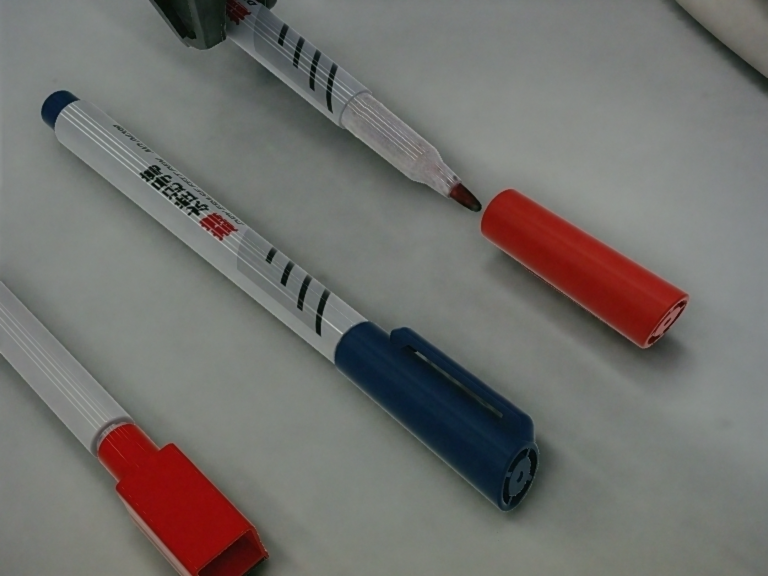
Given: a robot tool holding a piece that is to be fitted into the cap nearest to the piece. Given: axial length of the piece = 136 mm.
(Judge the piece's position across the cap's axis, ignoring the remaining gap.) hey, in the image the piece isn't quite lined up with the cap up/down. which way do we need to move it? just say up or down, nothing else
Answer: up
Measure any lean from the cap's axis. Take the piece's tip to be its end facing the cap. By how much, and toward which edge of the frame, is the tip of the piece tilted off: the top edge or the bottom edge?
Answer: 5° toward the bottom edge
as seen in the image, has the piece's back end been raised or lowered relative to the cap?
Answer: it's been raised.
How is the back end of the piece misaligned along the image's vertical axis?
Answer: Tilted up
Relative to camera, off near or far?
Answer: Far
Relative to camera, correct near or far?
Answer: Near
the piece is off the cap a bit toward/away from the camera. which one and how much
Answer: away, 8.3 mm
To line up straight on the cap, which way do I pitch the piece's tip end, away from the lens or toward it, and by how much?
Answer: Toward the lens, 11°
